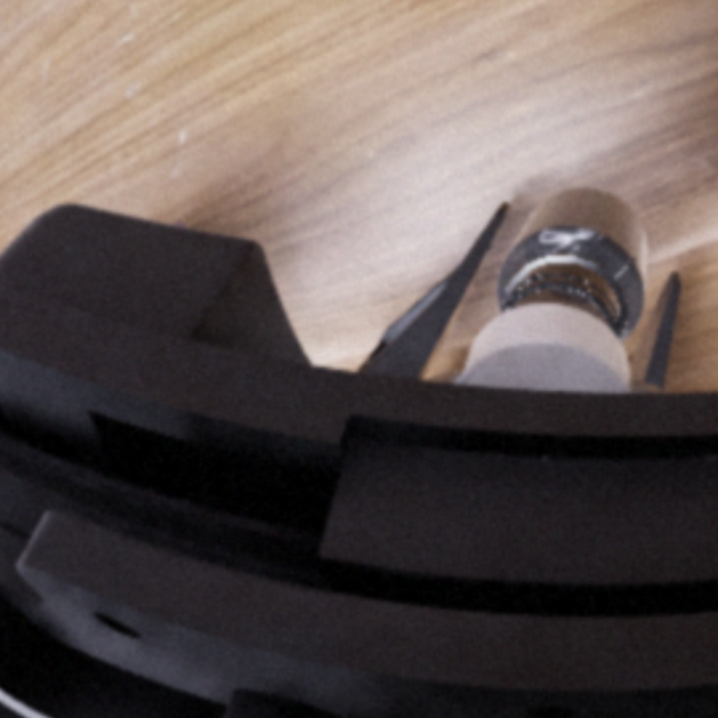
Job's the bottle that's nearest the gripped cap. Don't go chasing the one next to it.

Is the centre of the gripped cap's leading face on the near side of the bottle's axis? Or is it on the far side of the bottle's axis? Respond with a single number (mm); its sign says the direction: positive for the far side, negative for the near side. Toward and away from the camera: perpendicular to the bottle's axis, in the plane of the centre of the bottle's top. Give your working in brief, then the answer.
Leading end at [548, 372], bottle at [556, 337]
Gap along the axis ≈ 30.1 mm
Pushed straight on, it lands at [564, 319]
Its miss has a component of 19.6 px to the near side
Scale that way ≈ 3.17 px/mm
Offset = 19.6 / 3.17 = 6.2 mm
Answer: -6.2

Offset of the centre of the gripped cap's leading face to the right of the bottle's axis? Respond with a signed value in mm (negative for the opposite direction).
+0.6

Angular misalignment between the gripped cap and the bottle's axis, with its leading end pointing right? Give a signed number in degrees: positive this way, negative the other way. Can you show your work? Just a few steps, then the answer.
Leading end at [548, 372]
10 mm back along its center line: [545, 395]
If it were straight, that would be at [541, 394]
The difference has a component of 4.3 px right
At about 4.6 px/mm, that's 4.3 / 4.6 = 0.9 mm
Its back end leans asin(0.9 / 10) = 5° that way, so its leading end points left
Answer: -5

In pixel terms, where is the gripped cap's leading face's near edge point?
[568, 305]

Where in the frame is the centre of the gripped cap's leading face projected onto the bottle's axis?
[539, 392]
